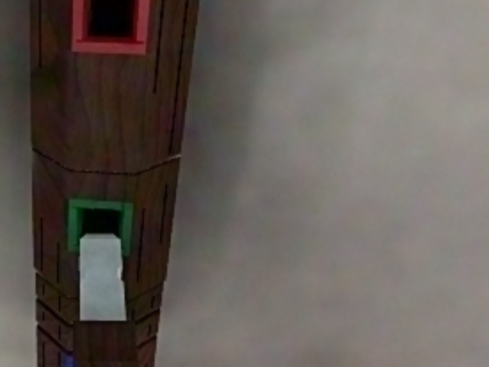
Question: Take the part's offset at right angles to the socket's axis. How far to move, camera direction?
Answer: 4.6 mm away from the camera.
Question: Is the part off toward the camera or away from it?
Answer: toward
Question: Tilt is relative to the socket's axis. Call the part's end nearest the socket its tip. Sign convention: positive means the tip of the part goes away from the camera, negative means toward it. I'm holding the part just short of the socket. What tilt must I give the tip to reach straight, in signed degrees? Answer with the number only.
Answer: 14
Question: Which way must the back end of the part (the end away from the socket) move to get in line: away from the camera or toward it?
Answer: Toward it
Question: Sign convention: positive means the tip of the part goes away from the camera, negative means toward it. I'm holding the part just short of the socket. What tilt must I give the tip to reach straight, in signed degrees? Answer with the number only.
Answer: 14
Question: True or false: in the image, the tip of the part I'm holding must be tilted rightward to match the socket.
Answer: True
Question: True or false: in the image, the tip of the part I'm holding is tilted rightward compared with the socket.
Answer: False
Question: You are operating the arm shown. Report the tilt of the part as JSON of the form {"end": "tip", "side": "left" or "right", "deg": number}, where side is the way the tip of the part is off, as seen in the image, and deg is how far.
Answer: {"end": "tip", "side": "left", "deg": 6}
